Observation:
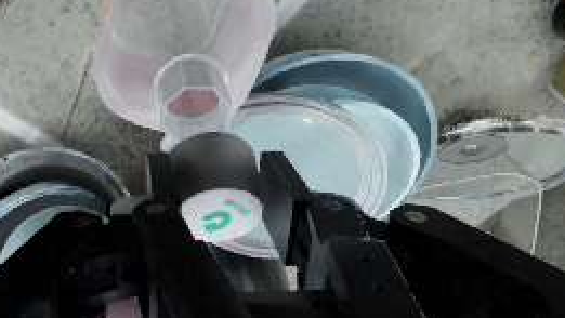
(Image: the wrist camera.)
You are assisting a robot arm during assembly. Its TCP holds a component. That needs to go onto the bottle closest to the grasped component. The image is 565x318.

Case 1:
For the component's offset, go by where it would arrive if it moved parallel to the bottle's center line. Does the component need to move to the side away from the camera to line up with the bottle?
No
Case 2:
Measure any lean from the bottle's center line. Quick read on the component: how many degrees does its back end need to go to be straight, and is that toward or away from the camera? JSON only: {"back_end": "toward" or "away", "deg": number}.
{"back_end": "toward", "deg": 13}
